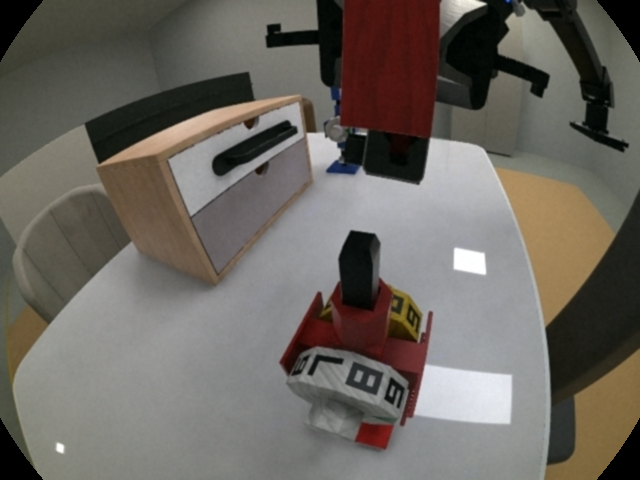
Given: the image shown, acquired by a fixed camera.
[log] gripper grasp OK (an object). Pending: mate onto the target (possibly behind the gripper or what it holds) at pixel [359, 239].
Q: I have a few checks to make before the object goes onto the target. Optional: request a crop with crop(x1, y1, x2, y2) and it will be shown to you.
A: crop(240, 0, 570, 330)
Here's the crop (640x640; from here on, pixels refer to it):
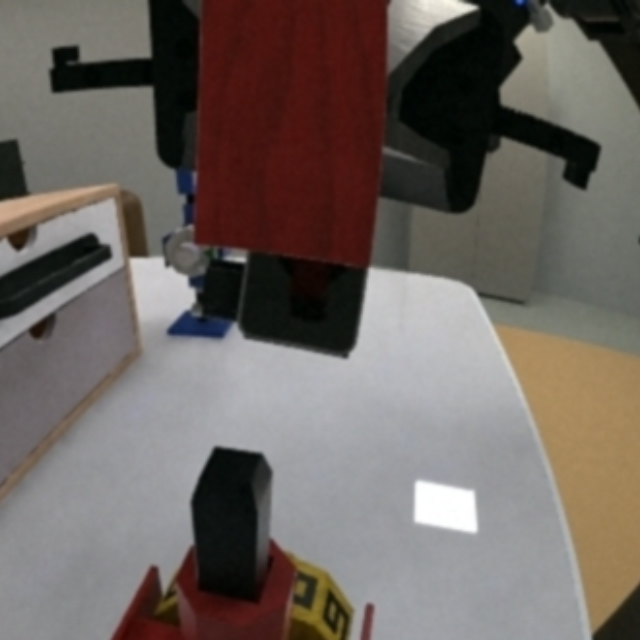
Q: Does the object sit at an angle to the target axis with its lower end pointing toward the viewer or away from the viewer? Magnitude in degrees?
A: 7° toward
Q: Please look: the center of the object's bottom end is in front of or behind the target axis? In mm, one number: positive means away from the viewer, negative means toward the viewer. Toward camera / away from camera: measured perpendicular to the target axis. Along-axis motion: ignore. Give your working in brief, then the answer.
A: Lower end at [293, 240], target at [231, 463]
Gap along the axis ≈ 35.8 mm
Pushed straight on, it lands at [290, 443]
Its miss has a component of 20.9 px away from the viewer
Scale that way ≈ 3.48 px/mm
Offset = 20.9 / 3.48 = 6.0 mm
Answer: 6.0
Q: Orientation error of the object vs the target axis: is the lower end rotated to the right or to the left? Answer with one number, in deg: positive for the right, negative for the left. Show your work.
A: Lower end at [293, 240]
30 mm back along its center line: [305, 42]
If it were straight, that would be at [280, 34]
The difference has a component of 26.7 px to the right
At about 7.43 px/mm, that's 26.7 / 7.43 = 3.6 mm
Its top leans asin(3.6 / 30) = 7° that way, so its lower end points to the left
Answer: -7
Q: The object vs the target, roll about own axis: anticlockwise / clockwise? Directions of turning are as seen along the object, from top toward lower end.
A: Anticlockwise
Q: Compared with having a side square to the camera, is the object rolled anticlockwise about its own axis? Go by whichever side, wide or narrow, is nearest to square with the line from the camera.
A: No
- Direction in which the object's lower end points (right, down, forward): [-0.02, 0.84, 0.54]
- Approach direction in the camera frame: [0.12, 0.78, 0.61]
